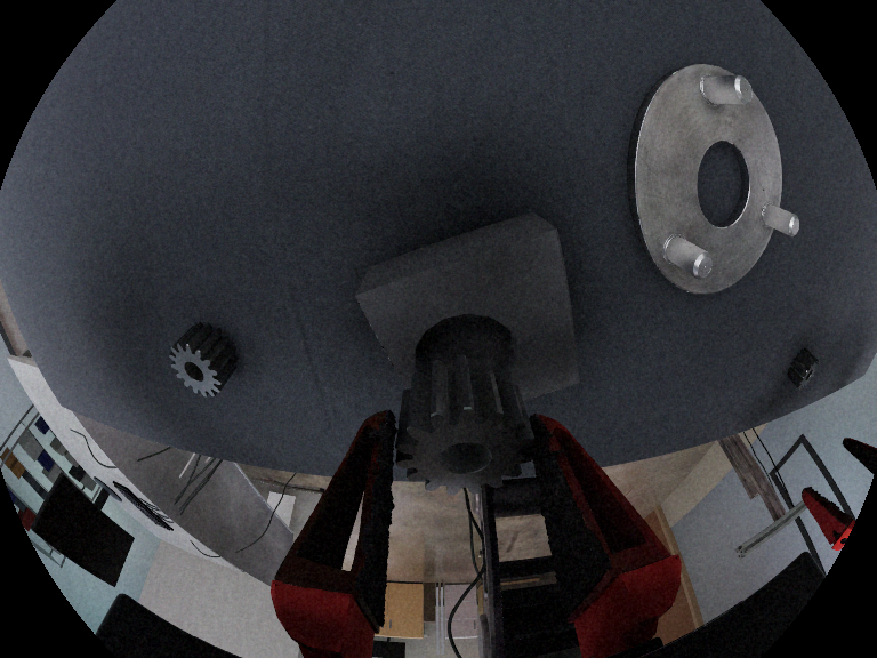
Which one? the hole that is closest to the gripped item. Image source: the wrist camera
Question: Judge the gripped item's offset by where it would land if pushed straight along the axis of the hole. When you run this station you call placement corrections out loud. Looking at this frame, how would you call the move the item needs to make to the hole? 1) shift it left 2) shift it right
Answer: 2
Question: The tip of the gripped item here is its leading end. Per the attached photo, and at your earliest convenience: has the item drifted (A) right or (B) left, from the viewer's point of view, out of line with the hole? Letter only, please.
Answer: B
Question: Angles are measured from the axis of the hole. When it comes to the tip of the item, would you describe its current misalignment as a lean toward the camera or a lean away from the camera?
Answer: Away
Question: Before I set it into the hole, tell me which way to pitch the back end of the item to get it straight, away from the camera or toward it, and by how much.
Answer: Away from the camera by 3.6°
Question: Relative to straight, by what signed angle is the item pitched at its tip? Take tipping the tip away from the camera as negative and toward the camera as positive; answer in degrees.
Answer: -3.6°
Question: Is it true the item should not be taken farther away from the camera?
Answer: No
